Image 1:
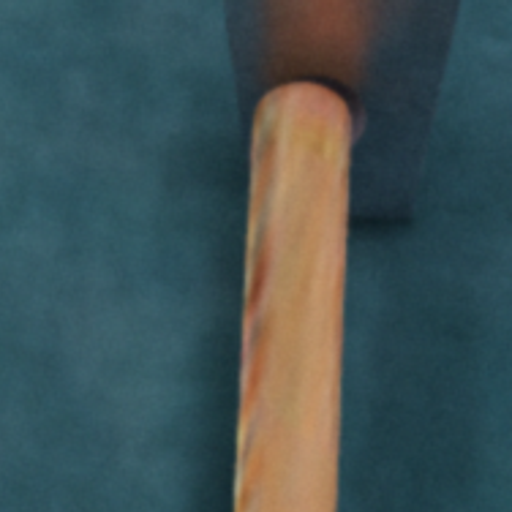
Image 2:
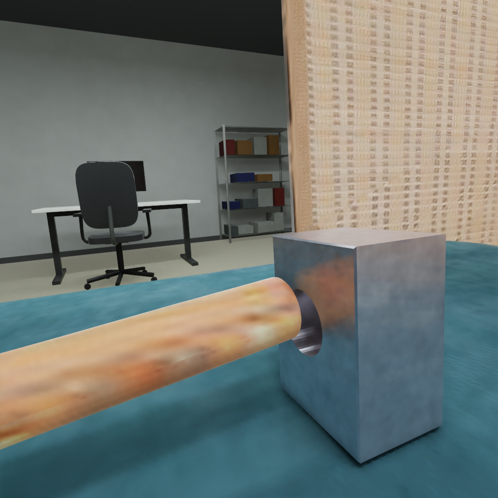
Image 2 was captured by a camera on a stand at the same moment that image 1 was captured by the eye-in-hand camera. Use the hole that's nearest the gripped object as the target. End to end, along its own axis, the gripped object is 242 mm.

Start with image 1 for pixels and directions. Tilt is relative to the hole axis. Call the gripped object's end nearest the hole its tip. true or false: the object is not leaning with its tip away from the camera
true

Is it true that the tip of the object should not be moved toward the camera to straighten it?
Yes

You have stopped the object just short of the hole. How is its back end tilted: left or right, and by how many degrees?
Right, 3.8°

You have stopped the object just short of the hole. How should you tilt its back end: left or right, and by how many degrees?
Left, 3.8°

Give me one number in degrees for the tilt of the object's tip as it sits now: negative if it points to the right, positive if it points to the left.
+3.8°

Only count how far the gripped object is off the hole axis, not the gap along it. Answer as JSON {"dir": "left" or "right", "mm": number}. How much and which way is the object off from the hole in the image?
{"dir": "left", "mm": 4.0}

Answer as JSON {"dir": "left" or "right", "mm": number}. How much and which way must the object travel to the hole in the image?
{"dir": "right", "mm": 4.0}

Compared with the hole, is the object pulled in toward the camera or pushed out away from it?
Pulled in

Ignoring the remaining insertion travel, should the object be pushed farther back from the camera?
Yes.
